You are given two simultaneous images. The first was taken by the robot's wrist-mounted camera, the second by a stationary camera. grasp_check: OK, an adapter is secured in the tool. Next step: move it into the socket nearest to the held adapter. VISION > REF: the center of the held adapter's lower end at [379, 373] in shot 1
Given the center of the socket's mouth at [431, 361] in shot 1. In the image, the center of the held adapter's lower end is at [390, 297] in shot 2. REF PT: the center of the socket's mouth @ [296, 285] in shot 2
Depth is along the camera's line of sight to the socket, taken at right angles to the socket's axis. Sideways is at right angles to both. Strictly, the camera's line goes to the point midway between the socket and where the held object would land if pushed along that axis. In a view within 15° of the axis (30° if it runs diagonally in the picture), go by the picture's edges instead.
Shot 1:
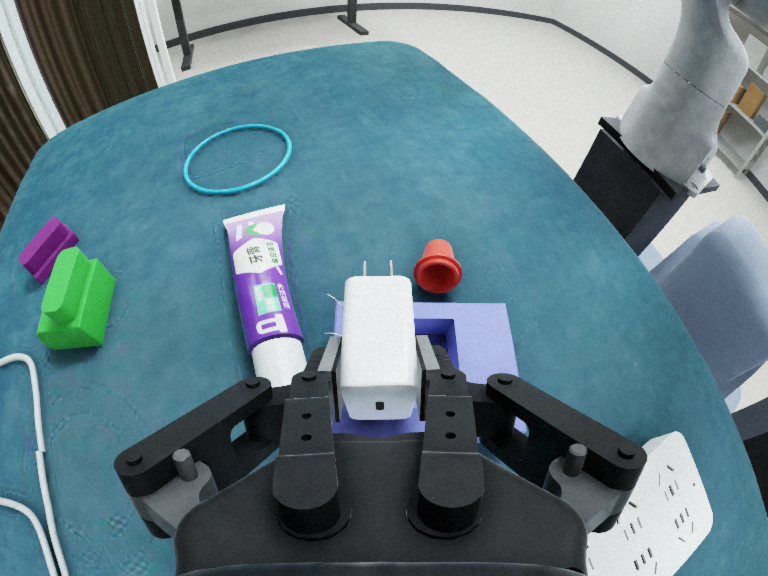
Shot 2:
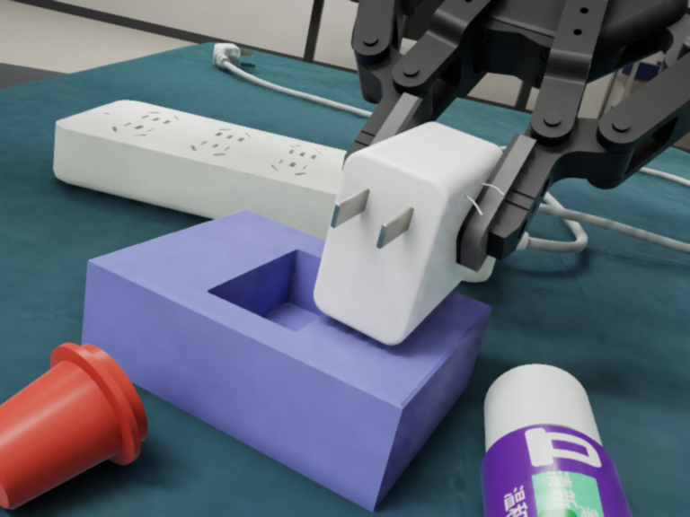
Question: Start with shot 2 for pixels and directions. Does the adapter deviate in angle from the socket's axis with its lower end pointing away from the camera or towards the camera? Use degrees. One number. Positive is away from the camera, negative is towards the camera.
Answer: 5
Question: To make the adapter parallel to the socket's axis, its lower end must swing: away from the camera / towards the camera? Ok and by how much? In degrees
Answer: 5° towards
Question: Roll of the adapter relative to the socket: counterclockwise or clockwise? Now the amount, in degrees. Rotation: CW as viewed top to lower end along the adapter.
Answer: 0°
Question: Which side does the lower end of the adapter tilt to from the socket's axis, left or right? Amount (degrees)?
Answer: 1° left
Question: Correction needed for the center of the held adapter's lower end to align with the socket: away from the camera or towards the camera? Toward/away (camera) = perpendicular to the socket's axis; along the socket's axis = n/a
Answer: away
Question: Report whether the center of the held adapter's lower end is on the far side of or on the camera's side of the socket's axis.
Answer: camera's side
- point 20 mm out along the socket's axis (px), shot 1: [438, 347]
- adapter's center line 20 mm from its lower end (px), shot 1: [379, 357]
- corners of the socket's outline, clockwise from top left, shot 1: [400, 318], [453, 318], [463, 406], [404, 408]
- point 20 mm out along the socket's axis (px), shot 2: [308, 226]
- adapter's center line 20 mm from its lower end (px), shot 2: [407, 240]
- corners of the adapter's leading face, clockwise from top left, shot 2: [313, 310], [388, 254], [456, 285], [393, 350]
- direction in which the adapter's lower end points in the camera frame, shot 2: [-0.22, 0.86, 0.46]
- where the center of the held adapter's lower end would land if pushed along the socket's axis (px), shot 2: [386, 310]
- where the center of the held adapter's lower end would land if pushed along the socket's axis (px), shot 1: [379, 375]
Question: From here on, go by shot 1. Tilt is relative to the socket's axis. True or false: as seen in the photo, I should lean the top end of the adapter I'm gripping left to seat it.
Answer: False
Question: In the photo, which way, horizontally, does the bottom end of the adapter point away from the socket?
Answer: Right
